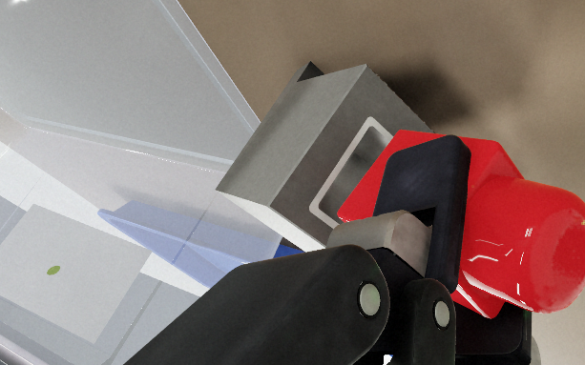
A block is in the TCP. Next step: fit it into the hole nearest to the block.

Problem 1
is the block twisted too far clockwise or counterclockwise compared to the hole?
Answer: clockwise

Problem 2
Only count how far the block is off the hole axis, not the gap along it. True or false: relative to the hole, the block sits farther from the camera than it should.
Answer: False

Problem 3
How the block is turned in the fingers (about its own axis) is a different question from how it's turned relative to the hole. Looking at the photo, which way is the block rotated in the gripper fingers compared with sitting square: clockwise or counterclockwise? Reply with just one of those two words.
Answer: clockwise

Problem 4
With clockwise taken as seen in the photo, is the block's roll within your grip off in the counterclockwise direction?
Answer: No

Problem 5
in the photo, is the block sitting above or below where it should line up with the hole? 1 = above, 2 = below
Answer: 2

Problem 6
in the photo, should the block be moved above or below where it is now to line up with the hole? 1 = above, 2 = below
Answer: 1

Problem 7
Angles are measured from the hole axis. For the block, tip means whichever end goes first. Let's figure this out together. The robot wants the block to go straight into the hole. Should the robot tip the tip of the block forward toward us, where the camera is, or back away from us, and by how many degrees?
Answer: Back away from us, 4 degrees.

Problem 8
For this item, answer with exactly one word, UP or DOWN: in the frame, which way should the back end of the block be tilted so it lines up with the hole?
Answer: UP

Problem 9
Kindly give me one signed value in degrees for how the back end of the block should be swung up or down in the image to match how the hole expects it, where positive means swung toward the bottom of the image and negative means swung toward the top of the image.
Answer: -5°
